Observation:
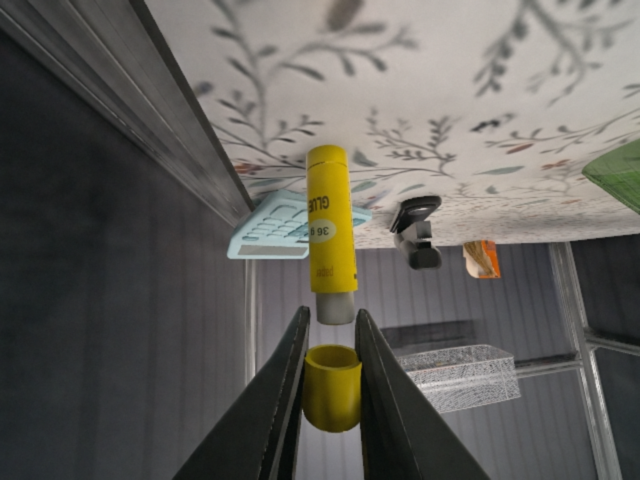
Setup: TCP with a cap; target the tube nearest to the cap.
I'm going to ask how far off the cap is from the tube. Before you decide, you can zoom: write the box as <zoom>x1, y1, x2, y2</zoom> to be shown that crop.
<zoom>230, 270, 390, 430</zoom>
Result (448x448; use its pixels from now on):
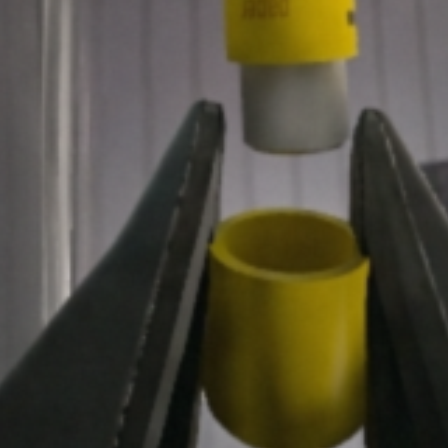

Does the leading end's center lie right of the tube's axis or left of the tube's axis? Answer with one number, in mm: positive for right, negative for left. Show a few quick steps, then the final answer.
Leading end at (288, 239), tube at (296, 142)
Gap along the axis ≈ 11.8 mm
Pushed straight on, it lands at (284, 161)
Its miss has a component of 13.0 px left
Scale that way ≈ 5.79 px/mm
Offset = 13.0 / 5.79 = 2.2 mm
So: -2.2

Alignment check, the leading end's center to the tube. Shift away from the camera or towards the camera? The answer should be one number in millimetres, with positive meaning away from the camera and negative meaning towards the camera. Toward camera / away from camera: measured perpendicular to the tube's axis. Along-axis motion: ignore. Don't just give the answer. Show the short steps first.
Leading end at (288, 239), tube at (296, 142)
Gap along the axis ≈ 11.8 mm
Pushed straight on, it lands at (284, 161)
Its miss has a component of 18.9 px towards the camera
Scale that way ≈ 1.51 px/mm
Offset = 18.9 / 1.51 = 12.5 mm
So: 12.5

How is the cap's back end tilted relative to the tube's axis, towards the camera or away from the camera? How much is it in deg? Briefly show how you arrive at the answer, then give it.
Leading end at (288, 239)
20 mm back along its center line: (287, 376)
If it were straight, that would be at (296, 379)
The difference has a component of 2.8 px away from the camera
At about 4.23 px/mm, that's 2.8 / 4.23 = 0.7 mm
Its back end leans asin(0.7 / 20) = 2° that way, so its leading end points towards the camera
So: Away, 2°

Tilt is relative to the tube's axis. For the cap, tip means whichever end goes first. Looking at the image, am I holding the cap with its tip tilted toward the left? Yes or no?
No
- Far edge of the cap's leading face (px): (288, 208)
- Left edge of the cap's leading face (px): (208, 236)
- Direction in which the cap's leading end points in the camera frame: [0.02, -0.99, 0.11]
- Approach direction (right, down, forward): [-0.05, -0.99, 0.15]
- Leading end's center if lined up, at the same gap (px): (300, 210)
